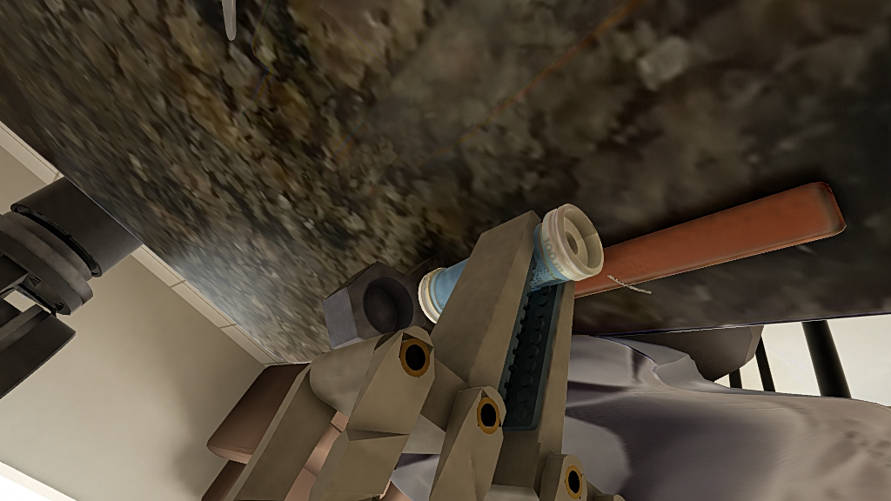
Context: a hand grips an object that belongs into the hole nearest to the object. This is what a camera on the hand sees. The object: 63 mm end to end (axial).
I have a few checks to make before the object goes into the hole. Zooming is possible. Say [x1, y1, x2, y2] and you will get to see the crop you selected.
[260, 130, 630, 500]
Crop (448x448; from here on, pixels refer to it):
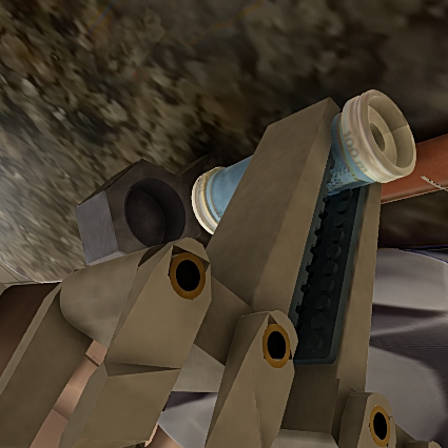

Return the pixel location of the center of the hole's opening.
(155, 212)

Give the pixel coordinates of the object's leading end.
(216, 204)

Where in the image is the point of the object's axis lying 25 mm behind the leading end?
(275, 180)

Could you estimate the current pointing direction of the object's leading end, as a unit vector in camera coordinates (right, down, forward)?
[-0.64, 0.34, 0.68]

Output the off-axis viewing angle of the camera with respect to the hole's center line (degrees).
36

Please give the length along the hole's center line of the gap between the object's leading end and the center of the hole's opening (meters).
0.012

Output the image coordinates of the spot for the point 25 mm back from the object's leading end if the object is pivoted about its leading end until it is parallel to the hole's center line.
(274, 179)

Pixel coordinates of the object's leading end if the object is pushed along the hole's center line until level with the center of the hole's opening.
(193, 214)

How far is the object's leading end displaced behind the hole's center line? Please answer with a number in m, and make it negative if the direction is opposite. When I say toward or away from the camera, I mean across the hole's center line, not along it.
0.013

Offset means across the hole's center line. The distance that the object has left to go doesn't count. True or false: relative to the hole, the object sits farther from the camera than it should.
True
